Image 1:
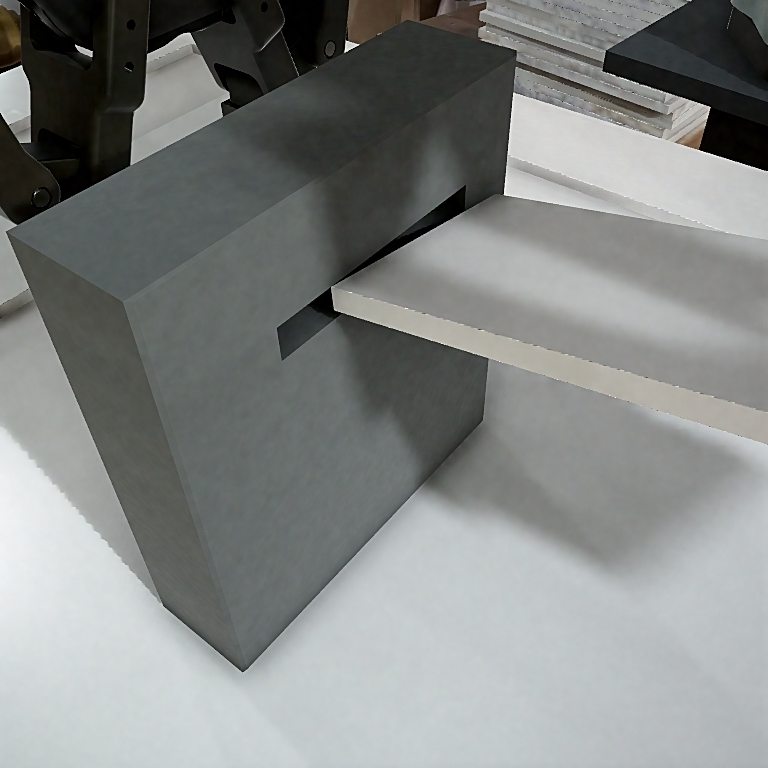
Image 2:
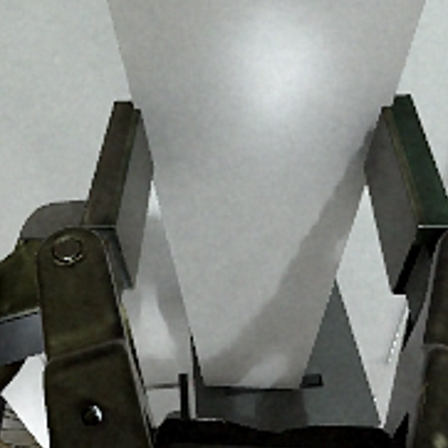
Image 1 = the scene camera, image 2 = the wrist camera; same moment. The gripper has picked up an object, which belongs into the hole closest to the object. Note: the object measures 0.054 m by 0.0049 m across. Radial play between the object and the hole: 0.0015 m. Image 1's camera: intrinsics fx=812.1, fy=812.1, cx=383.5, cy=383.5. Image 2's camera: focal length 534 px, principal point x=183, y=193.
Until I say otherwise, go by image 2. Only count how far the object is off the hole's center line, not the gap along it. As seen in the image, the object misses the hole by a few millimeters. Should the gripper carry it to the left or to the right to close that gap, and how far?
To the right, 12.1 mm

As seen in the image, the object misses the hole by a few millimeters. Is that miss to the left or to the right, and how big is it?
To the left, 12.1 mm

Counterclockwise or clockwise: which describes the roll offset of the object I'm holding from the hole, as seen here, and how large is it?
Clockwise, 8°.

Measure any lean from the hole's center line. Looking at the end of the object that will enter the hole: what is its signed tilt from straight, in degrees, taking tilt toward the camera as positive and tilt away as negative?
-11°

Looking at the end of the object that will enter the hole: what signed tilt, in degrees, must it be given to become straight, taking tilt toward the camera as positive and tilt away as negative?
11°
